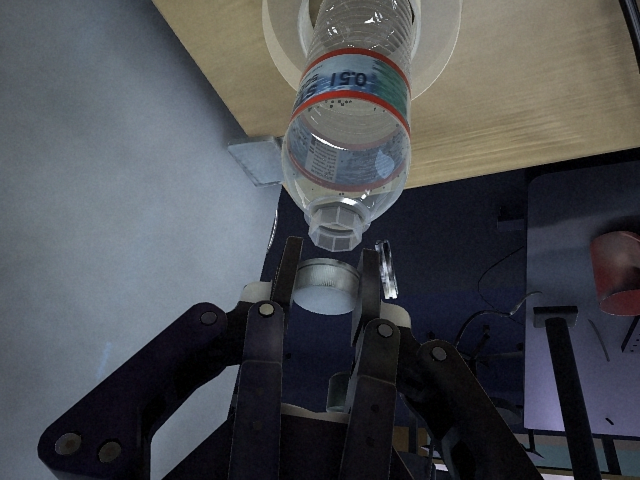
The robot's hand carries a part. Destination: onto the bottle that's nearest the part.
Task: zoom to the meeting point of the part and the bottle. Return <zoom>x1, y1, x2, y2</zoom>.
<zoom>270, 210, 400, 340</zoom>
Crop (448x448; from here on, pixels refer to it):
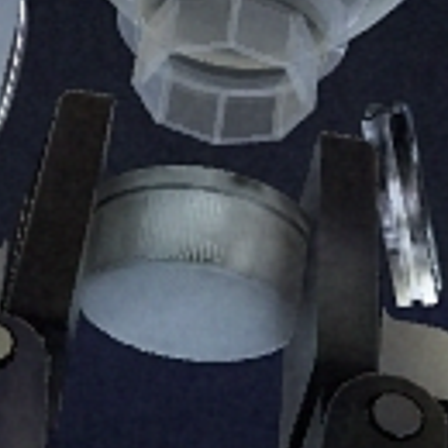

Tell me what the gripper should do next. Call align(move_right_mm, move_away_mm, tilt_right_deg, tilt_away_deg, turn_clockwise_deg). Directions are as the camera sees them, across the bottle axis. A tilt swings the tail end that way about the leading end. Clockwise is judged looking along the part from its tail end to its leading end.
align(0.6, -5.1, 0, 0, 0)

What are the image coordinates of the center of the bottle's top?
(223, 95)

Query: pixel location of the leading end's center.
(200, 226)

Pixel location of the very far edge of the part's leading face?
(192, 279)

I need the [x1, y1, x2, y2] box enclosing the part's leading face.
[85, 164, 315, 281]

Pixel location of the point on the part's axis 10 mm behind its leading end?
(189, 299)

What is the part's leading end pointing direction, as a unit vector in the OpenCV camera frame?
[0.13, -0.82, 0.56]

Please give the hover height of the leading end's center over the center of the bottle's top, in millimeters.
16.4 mm

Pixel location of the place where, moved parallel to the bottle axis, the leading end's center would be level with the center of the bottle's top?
(215, 117)
